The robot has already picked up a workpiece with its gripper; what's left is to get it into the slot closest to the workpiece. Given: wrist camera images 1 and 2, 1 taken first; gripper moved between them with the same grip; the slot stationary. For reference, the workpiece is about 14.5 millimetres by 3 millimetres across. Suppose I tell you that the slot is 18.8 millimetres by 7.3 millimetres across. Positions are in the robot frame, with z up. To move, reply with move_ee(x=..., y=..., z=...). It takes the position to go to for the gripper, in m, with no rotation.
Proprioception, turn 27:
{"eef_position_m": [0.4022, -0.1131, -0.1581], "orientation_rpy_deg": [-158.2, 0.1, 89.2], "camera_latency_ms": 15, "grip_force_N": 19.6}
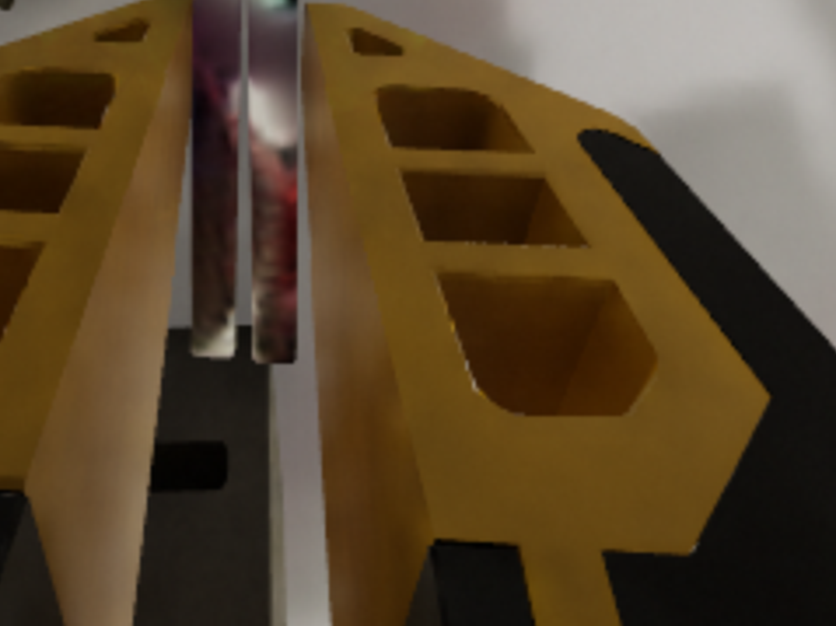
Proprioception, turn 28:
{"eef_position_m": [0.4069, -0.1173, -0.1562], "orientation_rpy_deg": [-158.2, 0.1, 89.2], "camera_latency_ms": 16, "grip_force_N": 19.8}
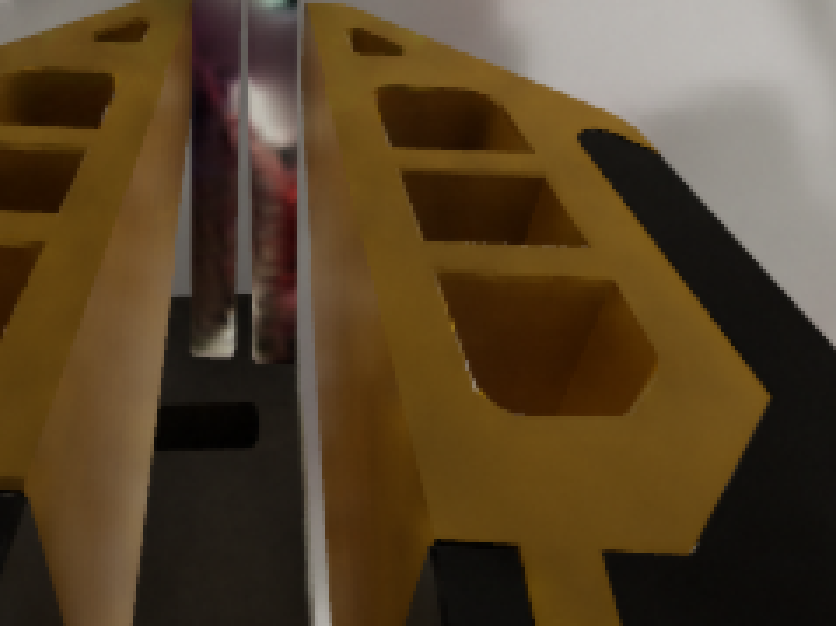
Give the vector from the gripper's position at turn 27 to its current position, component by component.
[0.0047, -0.0042, 0.0019]
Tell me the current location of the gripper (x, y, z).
[0.4069, -0.1173, -0.1562]
